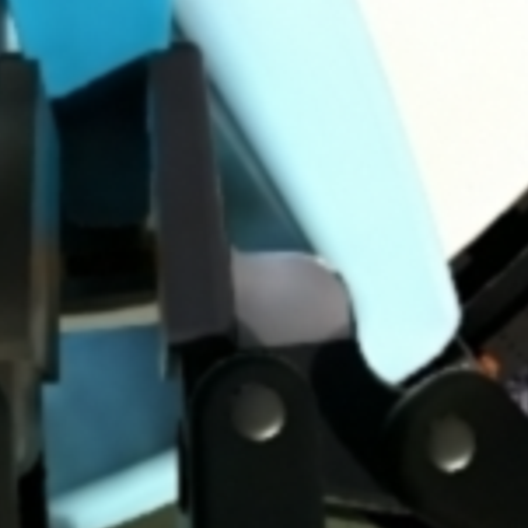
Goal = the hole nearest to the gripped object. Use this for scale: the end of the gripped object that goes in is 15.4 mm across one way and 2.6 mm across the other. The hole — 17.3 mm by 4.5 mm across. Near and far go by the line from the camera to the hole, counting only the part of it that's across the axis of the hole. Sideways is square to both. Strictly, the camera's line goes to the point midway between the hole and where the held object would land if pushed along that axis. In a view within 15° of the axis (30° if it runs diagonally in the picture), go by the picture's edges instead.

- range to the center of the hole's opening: 13.0 cm
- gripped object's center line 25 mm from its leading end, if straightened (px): (135, 166)
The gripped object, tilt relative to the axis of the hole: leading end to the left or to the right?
right
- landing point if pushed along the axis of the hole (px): (108, 225)
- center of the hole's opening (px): (110, 263)
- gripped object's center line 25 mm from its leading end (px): (101, 163)
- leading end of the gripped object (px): (110, 221)
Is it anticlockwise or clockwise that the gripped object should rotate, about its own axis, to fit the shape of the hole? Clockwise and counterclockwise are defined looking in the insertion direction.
anticlockwise
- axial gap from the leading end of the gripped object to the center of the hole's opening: 2.4 mm
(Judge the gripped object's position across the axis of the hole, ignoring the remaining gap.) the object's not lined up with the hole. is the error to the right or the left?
to the left
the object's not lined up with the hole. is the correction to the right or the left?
to the right
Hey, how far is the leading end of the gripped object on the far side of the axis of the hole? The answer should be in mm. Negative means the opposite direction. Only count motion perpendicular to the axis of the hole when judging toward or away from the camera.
6.8
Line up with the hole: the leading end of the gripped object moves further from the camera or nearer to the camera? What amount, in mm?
nearer, 6.8 mm
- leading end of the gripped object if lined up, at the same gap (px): (112, 259)
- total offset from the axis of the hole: 7.7 mm
